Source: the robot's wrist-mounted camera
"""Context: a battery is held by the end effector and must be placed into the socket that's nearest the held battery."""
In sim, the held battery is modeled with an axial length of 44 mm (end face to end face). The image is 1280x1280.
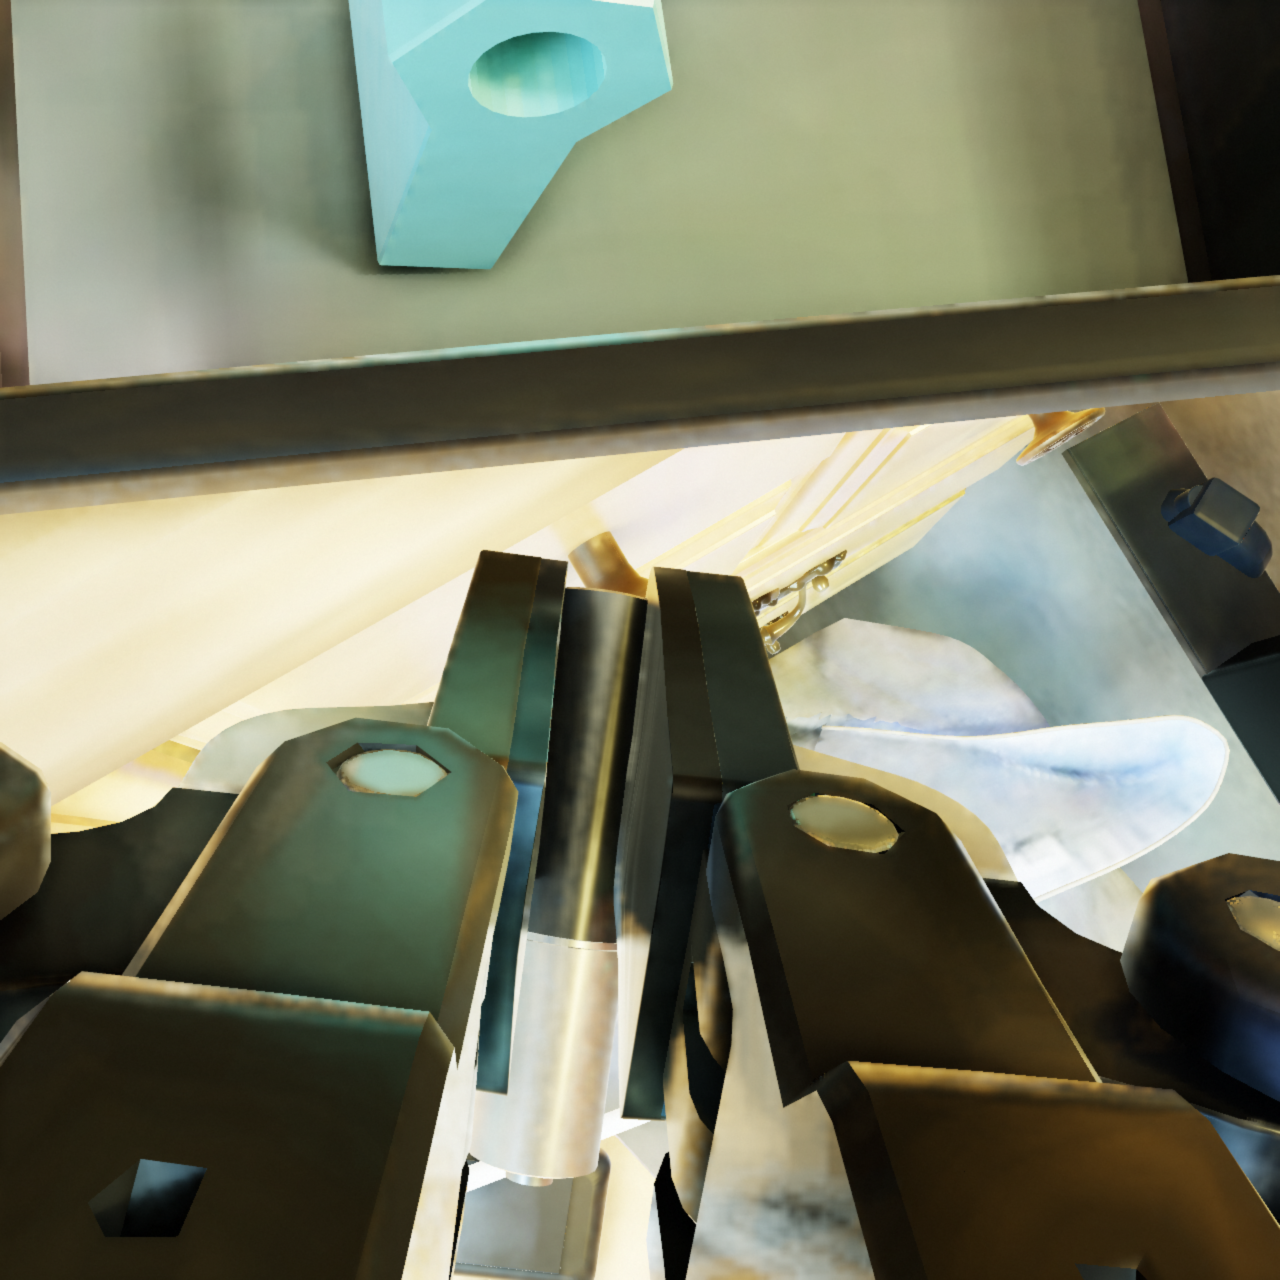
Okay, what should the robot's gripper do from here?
Swing the battery's back end 15 degrees right, pivoting on its leading end. Move the battery 3.9 mm farther from the camera. Then push it straight in.
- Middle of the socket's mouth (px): (537, 76)
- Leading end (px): (607, 598)
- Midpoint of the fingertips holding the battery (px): (594, 682)
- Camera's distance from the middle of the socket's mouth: 12.7 cm
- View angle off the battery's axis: 81 degrees
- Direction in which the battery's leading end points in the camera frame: [0.13, -0.98, 0.12]
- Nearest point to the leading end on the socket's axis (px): (607, 606)
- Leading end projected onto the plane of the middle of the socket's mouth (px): (534, 50)
